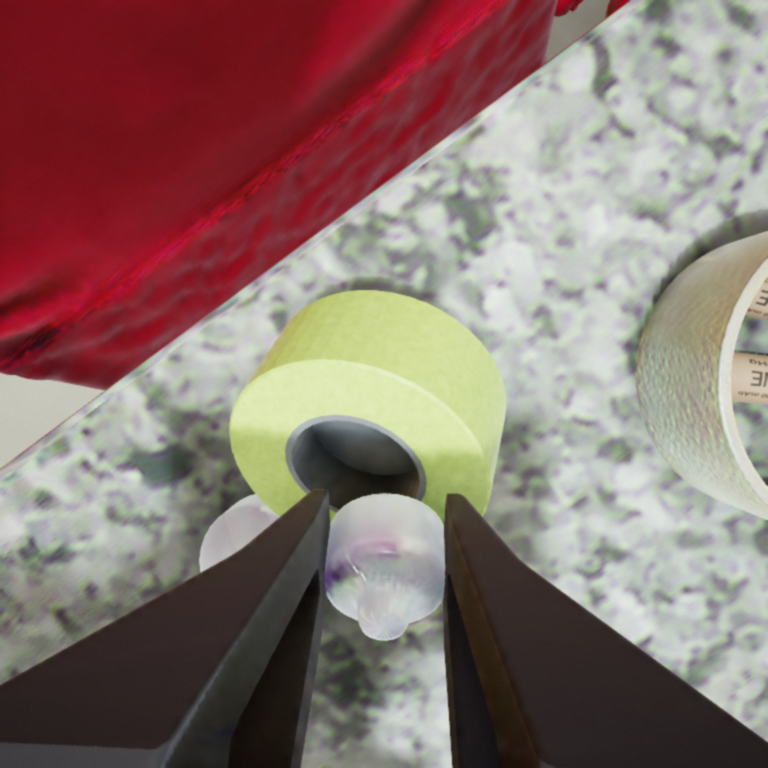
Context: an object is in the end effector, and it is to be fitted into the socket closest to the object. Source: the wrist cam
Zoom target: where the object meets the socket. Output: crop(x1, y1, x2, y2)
crop(170, 380, 550, 760)
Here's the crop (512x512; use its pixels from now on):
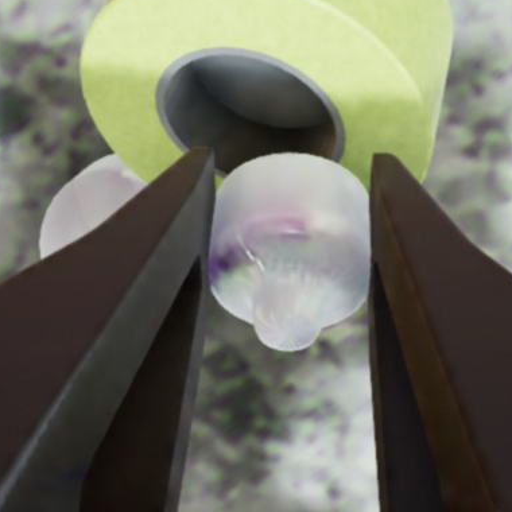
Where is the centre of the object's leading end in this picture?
(292, 207)
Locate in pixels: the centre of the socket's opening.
(248, 122)
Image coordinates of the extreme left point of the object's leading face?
(214, 190)
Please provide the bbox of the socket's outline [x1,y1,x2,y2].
[164, 54, 336, 183]
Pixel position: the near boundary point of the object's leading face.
(313, 151)
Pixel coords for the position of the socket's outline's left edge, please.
(164, 91)
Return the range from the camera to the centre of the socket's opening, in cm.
14.2 cm
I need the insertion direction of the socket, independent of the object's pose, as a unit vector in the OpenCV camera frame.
[0.26, -0.61, 0.75]
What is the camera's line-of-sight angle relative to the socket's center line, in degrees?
49
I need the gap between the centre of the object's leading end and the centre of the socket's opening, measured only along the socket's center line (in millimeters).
12
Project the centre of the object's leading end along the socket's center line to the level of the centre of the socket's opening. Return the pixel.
(312, 148)
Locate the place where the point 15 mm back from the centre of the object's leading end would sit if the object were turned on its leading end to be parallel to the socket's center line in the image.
(263, 297)
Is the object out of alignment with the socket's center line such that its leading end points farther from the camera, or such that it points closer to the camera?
Farther
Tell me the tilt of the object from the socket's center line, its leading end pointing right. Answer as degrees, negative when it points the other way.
-11
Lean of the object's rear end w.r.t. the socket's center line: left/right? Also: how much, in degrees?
11 degrees right
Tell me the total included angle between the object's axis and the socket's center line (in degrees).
13
